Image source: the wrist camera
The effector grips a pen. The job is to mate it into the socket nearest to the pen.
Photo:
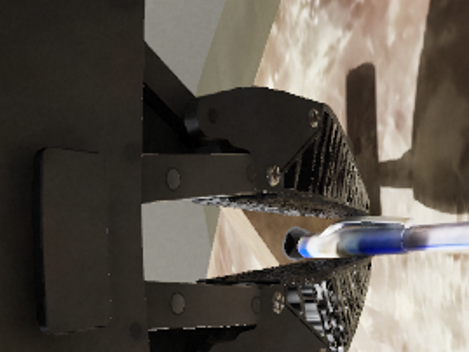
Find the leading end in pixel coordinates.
[305, 245]
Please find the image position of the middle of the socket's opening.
[298, 244]
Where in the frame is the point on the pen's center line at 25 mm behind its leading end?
[344, 243]
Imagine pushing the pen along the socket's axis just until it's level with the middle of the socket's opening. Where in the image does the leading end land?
[303, 245]
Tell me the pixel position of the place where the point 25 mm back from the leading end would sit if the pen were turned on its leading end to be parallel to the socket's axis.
[334, 244]
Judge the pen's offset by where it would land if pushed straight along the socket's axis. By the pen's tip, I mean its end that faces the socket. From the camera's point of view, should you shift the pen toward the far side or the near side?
The near side
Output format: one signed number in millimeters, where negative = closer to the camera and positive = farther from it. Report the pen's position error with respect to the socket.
2.3
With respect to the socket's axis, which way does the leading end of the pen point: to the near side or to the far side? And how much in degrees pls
9 degrees to the near side
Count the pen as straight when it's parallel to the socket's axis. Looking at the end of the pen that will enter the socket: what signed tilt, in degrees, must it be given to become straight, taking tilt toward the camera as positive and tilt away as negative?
-9°
